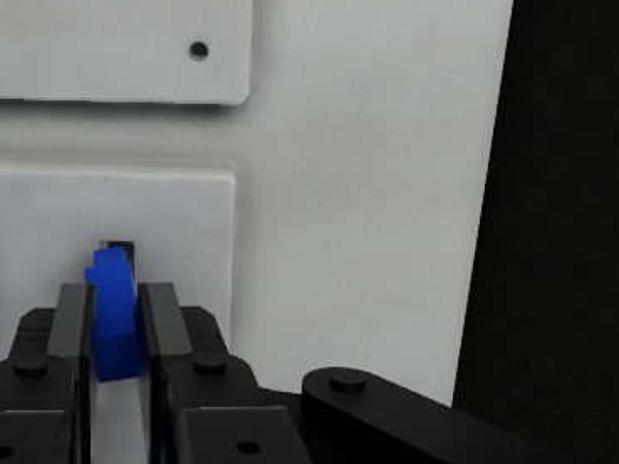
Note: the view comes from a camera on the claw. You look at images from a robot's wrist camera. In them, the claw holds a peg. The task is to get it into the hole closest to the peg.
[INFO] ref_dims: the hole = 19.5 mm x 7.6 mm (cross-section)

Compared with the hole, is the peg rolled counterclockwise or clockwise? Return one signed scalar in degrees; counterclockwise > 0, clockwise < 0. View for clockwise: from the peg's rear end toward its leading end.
+9

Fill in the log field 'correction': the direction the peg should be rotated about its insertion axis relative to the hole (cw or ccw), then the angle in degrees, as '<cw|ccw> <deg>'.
cw 9

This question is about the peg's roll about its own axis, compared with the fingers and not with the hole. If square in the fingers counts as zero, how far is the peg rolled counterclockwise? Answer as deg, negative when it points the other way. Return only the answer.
+10

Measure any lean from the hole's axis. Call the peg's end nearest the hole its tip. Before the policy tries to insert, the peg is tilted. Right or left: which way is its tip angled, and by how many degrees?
Left, 9 degrees

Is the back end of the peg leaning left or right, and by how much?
Right, 9°
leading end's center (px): (116, 285)
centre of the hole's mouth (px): (117, 281)
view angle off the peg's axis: 30°
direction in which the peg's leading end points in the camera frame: [-0.03, -0.37, 0.93]
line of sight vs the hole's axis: 30°
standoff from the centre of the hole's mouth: 2.3 mm
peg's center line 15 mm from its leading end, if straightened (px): (103, 322)
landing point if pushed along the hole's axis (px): (117, 280)
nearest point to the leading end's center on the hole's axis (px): (115, 286)
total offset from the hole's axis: 0.2 mm
